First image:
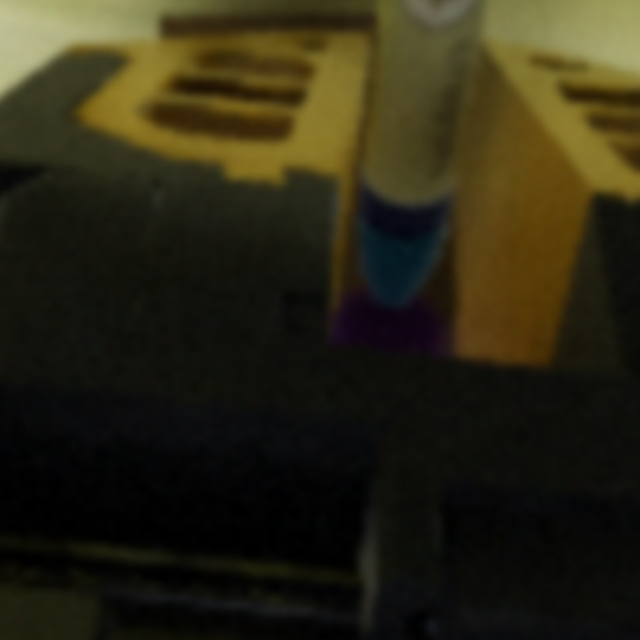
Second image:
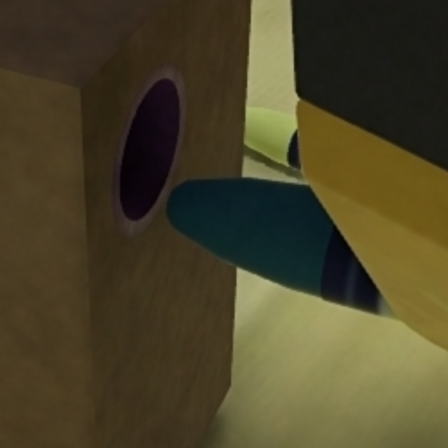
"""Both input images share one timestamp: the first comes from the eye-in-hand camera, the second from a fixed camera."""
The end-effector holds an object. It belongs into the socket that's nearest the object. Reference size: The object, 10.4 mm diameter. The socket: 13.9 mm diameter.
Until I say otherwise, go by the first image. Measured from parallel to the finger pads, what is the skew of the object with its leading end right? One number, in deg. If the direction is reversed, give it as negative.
1

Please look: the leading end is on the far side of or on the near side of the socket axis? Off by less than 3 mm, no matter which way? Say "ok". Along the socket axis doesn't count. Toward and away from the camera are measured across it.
far side
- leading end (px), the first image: (391, 295)
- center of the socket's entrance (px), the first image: (384, 341)
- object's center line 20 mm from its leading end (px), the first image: (407, 185)
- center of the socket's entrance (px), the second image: (151, 150)
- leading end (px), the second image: (172, 202)
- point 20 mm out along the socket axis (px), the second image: (352, 201)
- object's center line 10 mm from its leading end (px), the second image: (270, 228)
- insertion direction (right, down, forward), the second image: [-0.96, -0.24, 0.16]
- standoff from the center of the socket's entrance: 2.7 mm
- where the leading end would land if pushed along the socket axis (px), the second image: (147, 195)
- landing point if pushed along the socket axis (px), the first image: (389, 309)
